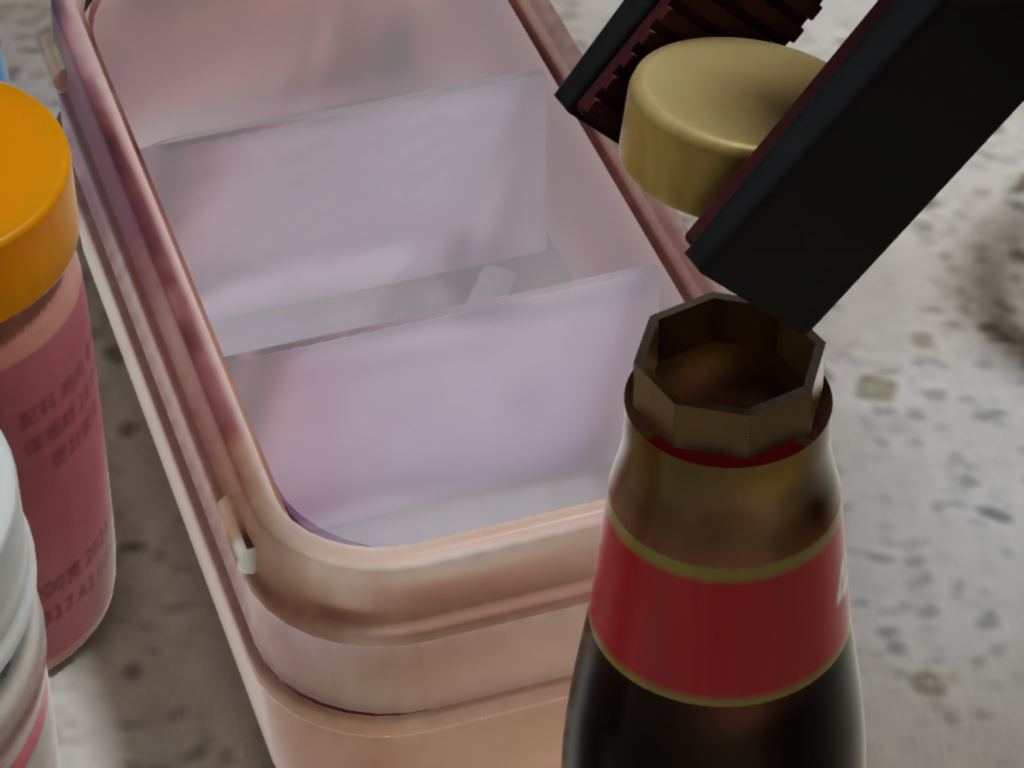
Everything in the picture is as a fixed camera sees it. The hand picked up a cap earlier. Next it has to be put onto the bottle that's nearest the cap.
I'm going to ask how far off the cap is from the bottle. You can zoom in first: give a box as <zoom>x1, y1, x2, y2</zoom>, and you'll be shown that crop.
<zoom>490, 80, 960, 550</zoom>
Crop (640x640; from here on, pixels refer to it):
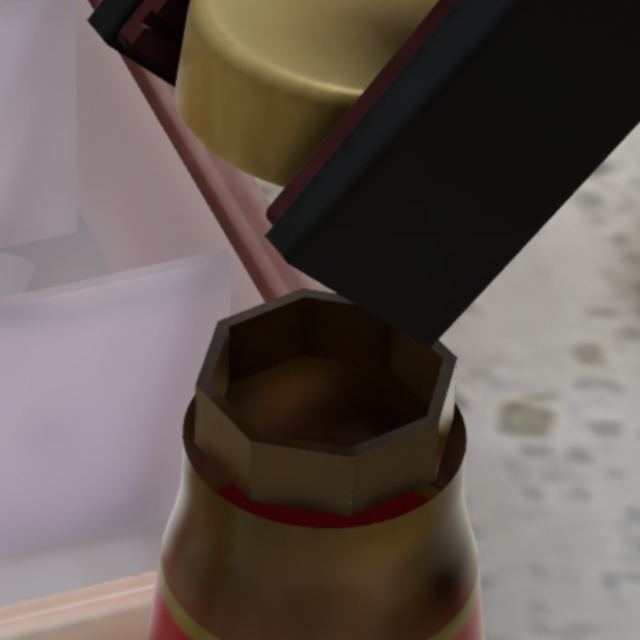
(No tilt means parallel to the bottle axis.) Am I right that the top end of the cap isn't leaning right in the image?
No
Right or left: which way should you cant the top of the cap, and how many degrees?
Left, 7 degrees
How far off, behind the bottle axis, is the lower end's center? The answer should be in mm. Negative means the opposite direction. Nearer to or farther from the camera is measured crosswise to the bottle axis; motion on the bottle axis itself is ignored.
-0.3
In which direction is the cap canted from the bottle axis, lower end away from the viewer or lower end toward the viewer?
Toward
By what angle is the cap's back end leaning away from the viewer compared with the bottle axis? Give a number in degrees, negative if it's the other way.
+7
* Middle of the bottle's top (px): (326, 370)
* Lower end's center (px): (337, 117)
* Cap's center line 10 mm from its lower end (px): (352, 31)
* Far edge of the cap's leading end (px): (338, 38)
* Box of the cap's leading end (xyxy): [174, 36, 501, 204]
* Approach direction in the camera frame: [0.01, 0.76, 0.65]
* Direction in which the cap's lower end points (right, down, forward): [-0.11, 0.83, 0.55]
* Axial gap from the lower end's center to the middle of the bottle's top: 33.7 mm
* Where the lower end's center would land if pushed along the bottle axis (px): (327, 372)
